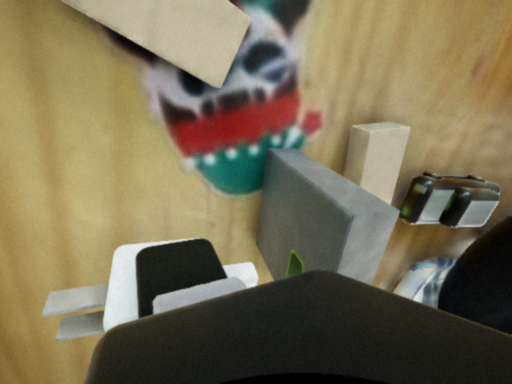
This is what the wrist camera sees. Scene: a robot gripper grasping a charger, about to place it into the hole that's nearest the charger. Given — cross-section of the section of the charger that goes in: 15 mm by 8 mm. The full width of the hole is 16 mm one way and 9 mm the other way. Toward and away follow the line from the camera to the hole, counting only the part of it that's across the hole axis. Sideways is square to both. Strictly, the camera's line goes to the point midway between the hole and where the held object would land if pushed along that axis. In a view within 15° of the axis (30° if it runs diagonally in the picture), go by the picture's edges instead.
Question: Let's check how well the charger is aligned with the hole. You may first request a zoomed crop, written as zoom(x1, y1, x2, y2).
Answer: zoom(80, 104, 360, 384)
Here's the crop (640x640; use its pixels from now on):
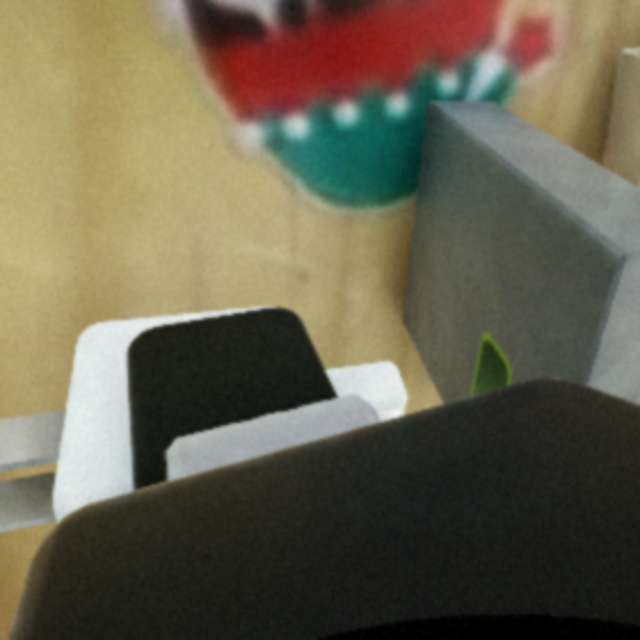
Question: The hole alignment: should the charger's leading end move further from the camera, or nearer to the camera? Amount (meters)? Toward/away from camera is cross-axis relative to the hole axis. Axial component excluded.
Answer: Further, 0.002 m
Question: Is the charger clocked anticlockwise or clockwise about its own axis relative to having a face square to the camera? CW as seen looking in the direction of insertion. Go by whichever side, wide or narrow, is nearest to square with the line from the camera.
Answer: Anticlockwise
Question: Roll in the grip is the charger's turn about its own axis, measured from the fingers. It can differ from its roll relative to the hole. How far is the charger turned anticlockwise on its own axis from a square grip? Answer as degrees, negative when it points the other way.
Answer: -10
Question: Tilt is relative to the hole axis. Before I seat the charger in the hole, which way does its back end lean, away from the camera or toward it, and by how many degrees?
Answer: Toward the camera, by 4 degrees.
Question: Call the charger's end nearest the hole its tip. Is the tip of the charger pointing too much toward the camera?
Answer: No
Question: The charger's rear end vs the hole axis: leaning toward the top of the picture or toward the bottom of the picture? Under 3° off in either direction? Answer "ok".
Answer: ok
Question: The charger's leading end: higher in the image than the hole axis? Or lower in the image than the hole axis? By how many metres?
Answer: 0.000 m
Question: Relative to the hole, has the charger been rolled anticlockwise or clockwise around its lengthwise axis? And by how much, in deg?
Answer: Clockwise, 10°
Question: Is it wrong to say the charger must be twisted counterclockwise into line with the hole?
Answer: No
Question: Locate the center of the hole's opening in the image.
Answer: (488, 389)
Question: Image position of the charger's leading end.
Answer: (395, 406)
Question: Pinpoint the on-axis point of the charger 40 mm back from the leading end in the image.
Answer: (103, 458)
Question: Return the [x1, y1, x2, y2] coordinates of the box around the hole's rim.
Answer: [470, 333, 509, 444]
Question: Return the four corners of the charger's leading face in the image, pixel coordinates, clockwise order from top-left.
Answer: (396, 354), (413, 398), (394, 457), (379, 414)
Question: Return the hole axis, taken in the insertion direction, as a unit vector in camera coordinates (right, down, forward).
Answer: [0.95, -0.04, 0.32]
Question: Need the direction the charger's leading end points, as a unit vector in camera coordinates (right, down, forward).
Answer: [0.93, -0.03, 0.37]
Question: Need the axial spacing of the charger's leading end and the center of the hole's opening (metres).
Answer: 0.017 m
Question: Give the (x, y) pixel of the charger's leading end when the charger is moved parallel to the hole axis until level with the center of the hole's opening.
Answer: (494, 390)
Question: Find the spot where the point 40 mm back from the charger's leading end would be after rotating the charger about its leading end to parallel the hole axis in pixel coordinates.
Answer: (106, 454)
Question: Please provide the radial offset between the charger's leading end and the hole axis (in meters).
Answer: 0.002 m
